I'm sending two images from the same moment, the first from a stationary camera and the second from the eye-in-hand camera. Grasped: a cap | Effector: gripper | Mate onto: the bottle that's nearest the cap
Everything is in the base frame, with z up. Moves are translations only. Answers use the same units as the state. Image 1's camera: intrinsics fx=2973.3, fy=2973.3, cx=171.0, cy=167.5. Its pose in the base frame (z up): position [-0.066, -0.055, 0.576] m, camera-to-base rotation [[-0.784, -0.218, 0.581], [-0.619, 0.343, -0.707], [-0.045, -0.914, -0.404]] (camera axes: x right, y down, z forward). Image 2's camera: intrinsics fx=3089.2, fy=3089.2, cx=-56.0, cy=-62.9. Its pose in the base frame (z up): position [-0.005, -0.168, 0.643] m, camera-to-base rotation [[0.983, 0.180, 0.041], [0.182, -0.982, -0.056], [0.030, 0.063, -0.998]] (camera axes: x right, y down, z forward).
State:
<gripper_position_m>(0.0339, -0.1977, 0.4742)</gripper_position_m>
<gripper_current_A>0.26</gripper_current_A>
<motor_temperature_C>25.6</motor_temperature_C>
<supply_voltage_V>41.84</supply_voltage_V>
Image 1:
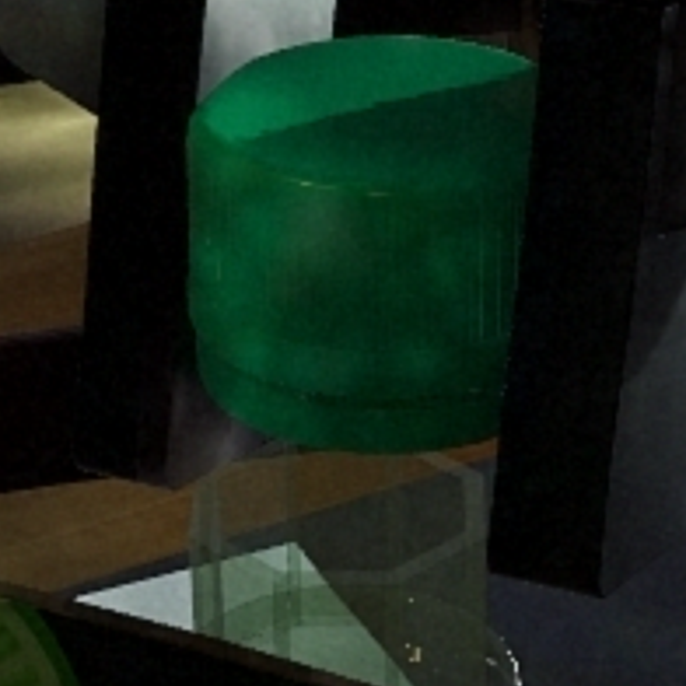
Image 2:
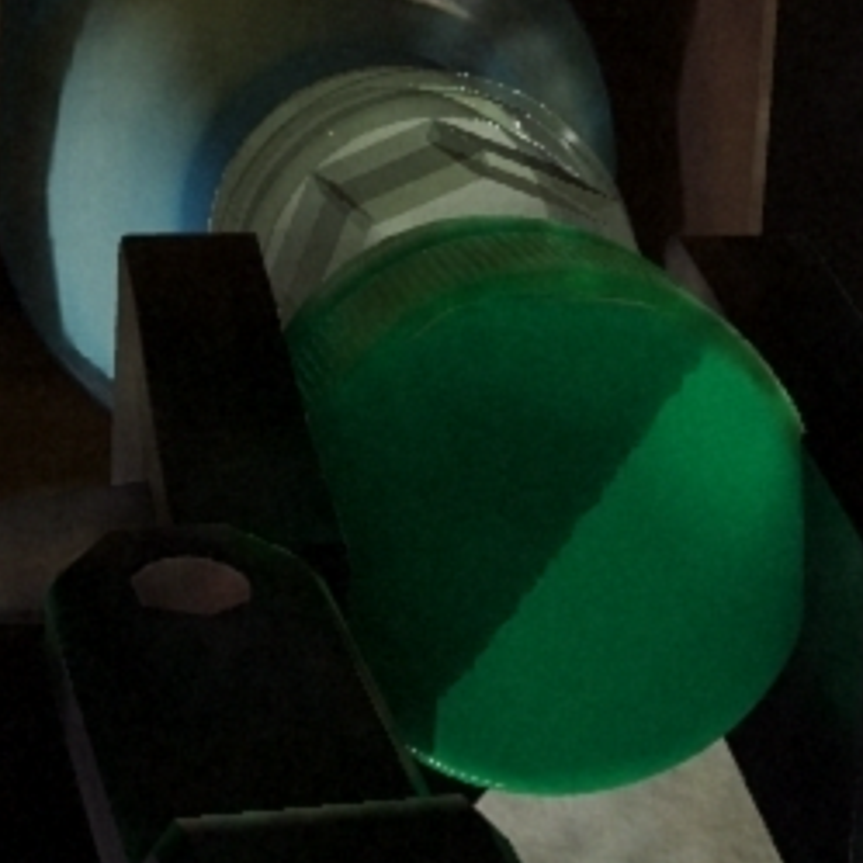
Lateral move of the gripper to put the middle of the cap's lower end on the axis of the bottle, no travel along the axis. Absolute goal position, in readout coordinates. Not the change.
(0.0350, -0.1933, 0.4742)

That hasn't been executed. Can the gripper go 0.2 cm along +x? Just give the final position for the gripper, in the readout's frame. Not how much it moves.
(0.0359, -0.1977, 0.4742)
